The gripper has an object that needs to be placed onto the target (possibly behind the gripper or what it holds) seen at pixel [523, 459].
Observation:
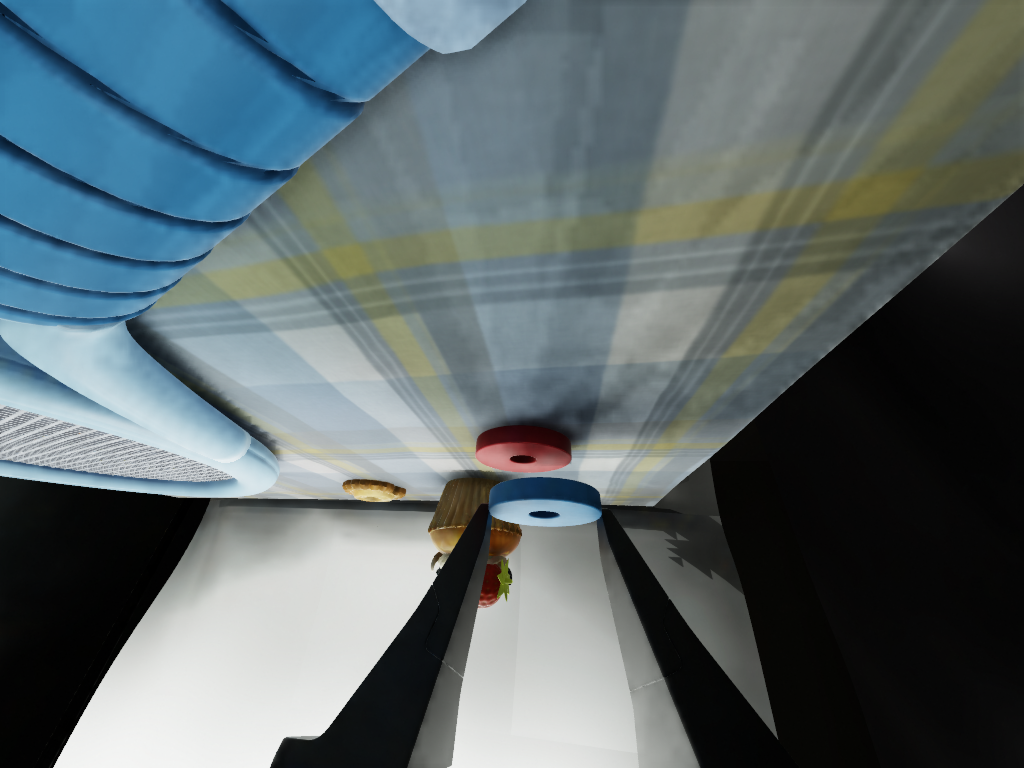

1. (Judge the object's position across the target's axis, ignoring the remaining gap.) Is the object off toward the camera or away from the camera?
toward the camera
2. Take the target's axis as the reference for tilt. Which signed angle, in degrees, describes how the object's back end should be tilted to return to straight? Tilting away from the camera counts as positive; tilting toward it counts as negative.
+4°
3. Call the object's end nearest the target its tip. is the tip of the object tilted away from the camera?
yes
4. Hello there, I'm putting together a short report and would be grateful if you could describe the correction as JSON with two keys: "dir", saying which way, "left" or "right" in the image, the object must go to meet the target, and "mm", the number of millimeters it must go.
{"dir": "left", "mm": 9.2}
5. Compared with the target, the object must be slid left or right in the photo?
Left
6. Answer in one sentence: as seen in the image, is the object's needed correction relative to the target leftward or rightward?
Its needed correction is leftward.
